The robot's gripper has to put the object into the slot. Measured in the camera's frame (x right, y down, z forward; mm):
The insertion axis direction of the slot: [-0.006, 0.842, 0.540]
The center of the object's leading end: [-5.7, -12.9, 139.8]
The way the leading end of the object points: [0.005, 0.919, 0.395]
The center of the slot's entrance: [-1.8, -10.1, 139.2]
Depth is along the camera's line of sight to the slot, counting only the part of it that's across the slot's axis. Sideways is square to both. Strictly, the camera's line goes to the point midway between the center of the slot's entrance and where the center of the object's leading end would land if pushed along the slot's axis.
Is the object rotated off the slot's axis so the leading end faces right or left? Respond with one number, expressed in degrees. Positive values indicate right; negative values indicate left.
0
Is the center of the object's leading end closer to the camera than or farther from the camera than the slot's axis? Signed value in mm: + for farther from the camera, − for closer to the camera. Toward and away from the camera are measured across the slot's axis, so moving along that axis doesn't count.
2
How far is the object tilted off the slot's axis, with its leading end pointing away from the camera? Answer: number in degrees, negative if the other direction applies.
-9
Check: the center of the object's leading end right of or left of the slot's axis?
Left
